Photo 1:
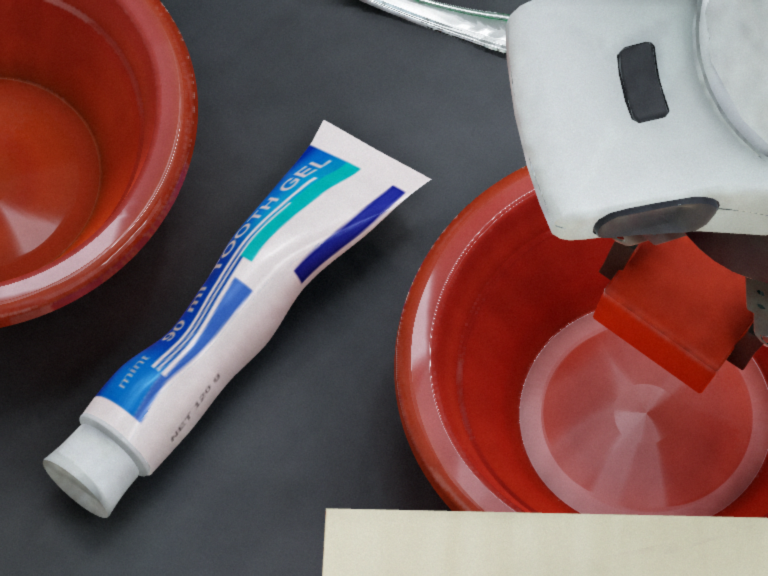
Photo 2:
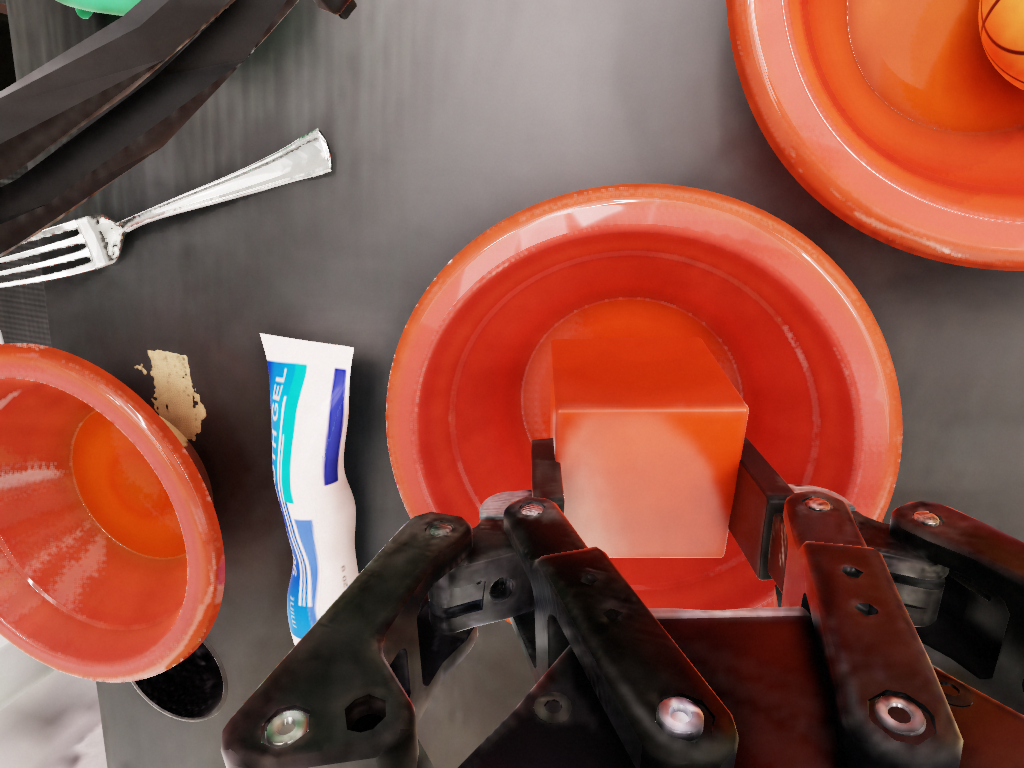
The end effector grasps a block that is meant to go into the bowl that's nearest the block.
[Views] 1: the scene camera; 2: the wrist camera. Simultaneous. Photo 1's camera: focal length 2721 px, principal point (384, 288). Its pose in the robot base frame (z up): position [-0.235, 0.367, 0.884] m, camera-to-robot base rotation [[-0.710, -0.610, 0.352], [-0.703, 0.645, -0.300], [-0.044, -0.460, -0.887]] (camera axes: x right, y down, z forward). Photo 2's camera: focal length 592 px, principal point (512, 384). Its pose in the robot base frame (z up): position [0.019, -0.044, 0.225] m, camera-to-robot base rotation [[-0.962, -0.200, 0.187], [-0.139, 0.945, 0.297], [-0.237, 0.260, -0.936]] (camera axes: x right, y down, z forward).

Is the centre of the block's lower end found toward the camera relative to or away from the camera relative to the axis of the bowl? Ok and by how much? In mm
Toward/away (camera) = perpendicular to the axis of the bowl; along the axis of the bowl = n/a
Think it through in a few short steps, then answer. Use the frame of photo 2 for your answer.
Photo 2: leading end at (621, 404), bowl at (618, 450)
Photo 1: leading end at (684, 303), bowl at (650, 354)
Let g be the gap along the axis, d the offset away from photo 2's camera, and s the offset to the right in photo 2
s ≈ -2.1 mm
In photo 2 it looks -14.9 mm out along the axis: 0.37 g + 0.93 d + 0.01 s = -14.9
In photo 1 it looks 19.1 mm out along the axis: 0.44 g - 0.72 d - 0.54 s = 19.1
Solving: g = 8.9 mm, d = -19.5 mm
Answer: toward, 19.5 mm
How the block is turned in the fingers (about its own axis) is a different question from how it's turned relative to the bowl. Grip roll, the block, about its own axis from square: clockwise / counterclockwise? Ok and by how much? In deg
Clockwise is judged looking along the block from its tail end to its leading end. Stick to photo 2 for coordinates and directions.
clockwise, 1 deg
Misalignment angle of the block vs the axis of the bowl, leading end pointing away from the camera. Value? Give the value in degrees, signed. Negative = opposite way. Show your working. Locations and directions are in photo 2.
Leading end at (621, 404)
30 mm back along its center line: (635, 454)
If it were straight, that would be at (614, 435)
The difference has a component of 15.7 px away from the camera
At about 3.36 px/mm, that's 15.7 / 3.36 = 4.7 mm
Its tail end leans asin(4.7 / 30) = 9° that way, so its leading end points toward the camera
Answer: -9
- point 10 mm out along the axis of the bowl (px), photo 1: (651, 342)
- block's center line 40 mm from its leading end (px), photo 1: (698, 279)
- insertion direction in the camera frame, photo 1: [0.04, 0.46, 0.89]
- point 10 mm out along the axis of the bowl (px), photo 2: (616, 461)
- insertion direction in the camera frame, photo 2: [0.24, -0.26, 0.94]
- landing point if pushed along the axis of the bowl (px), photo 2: (623, 396)
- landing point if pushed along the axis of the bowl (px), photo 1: (682, 314)
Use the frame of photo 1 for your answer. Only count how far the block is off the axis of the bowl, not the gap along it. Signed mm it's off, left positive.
-9.7 mm
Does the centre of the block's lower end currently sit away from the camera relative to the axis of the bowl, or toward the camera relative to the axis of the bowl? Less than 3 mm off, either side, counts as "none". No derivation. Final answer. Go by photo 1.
away
